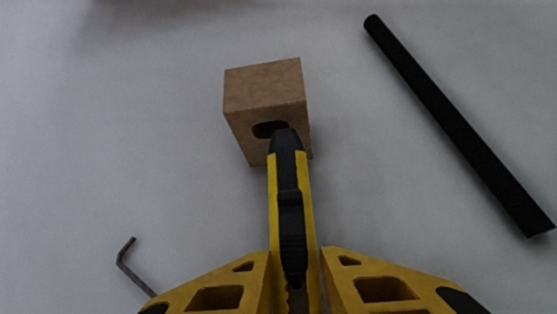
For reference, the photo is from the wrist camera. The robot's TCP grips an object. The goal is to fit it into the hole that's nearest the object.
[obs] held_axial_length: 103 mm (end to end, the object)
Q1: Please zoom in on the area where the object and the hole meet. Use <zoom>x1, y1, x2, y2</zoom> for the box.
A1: <zoom>190, 74, 430, 314</zoom>
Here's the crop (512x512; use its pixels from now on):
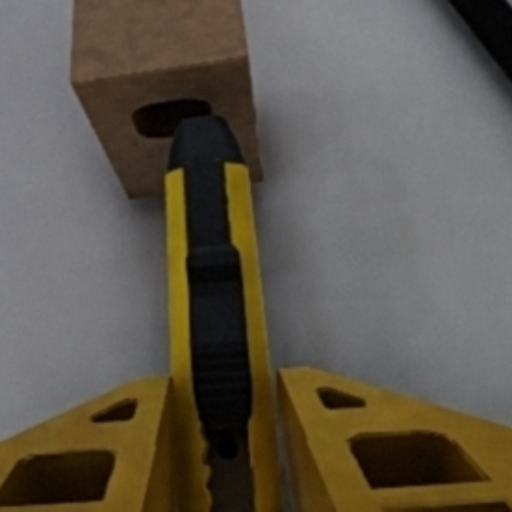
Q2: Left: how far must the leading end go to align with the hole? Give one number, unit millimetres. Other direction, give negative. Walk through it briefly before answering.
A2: Leading end at (203, 126), hole at (173, 119)
Gap along the axis ≈ 6.7 mm
Pushed straight in, it lands at (201, 96)
Its miss has a component of 29.7 px right
Scale that way ≈ 5.26 px/mm
Offset = 29.7 / 5.26 = 5.6 mm
Final answer: 5.6
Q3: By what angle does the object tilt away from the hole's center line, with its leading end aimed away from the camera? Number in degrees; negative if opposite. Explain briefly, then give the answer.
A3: Leading end at (203, 126)
50 mm back along its center line: (224, 422)
If it were straight, that would be at (230, 417)
The difference has a component of 6.1 px away from the camera
At about 1.32 px/mm, that's 6.1 / 1.32 = 4.6 mm
Its tail end leans asin(4.6 / 50) = 5° that way, so its leading end points toward the camera
Final answer: -5
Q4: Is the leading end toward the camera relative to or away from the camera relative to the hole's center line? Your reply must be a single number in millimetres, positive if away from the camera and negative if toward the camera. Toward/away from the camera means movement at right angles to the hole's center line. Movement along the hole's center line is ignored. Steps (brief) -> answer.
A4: Leading end at (203, 126), hole at (173, 119)
Gap along the axis ≈ 6.7 mm
Pushed straight in, it lands at (201, 96)
Its miss has a component of 20.7 px toward the camera
Scale that way ≈ 3.2 px/mm
Offset = 20.7 / 3.2 = 6.5 mm
Final answer: -6.5
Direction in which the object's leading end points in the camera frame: [-0.05, -0.90, 0.43]
